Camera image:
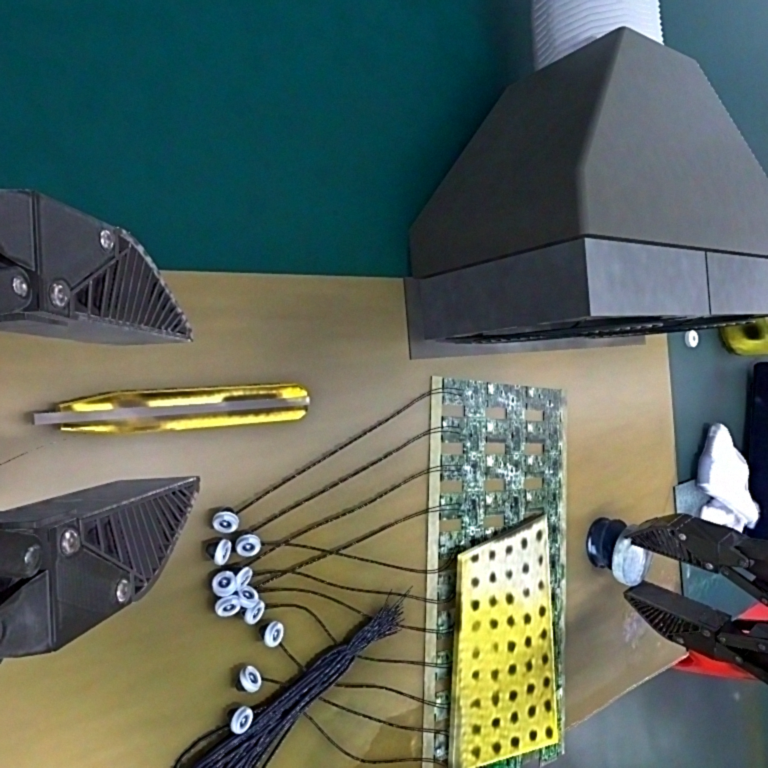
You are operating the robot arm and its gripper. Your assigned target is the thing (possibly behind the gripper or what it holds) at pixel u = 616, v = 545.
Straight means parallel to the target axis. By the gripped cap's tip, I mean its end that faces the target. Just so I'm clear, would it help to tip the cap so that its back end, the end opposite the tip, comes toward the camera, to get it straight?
Yes
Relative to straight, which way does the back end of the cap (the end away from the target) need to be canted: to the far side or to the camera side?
Camera side
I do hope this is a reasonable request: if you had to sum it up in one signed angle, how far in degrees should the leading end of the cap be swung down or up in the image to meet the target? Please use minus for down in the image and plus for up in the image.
-8°
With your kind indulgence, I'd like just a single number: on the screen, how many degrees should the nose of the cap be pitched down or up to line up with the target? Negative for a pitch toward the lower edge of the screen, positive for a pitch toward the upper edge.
-8°
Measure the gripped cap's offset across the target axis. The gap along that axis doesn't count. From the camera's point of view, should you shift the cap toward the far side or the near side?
The near side
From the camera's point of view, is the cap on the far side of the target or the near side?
The far side
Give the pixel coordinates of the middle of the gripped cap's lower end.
[628, 553]
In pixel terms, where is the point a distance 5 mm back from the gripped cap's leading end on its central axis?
[634, 555]
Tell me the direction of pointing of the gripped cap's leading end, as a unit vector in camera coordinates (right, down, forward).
[-0.63, -0.12, 0.76]
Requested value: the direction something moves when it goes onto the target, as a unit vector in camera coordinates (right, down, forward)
[-0.61, 0.04, 0.79]
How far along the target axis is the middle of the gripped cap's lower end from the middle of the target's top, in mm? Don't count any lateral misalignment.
9 mm
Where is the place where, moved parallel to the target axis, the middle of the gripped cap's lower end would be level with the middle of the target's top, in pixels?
[617, 551]
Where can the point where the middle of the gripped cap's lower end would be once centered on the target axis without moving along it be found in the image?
[627, 546]
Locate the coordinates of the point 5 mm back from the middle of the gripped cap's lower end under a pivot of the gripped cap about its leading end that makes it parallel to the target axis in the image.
[634, 554]
